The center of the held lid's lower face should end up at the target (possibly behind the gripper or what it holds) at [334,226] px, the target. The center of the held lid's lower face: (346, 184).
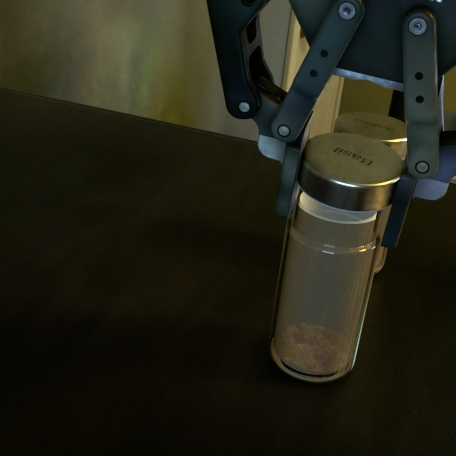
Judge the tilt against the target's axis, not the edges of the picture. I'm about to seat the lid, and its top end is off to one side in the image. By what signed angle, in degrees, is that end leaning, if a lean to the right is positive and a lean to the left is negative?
2°
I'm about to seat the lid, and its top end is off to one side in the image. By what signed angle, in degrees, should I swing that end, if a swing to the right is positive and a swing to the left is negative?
-2°
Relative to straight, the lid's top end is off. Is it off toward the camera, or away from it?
toward
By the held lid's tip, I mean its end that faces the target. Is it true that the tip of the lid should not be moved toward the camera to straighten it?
No
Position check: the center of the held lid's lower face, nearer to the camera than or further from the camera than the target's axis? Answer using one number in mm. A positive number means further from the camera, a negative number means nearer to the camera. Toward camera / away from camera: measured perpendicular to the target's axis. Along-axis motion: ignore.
-9.8
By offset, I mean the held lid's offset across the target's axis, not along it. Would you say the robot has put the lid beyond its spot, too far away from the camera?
No
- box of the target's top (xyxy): [288, 205, 380, 249]
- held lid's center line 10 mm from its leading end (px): (351, 164)
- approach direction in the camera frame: [-0.09, 0.87, 0.48]
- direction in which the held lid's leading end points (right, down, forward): [-0.10, 0.81, 0.58]
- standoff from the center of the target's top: 26.2 mm
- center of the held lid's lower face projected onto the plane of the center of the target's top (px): (337, 236)
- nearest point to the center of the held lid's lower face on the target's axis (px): (343, 174)
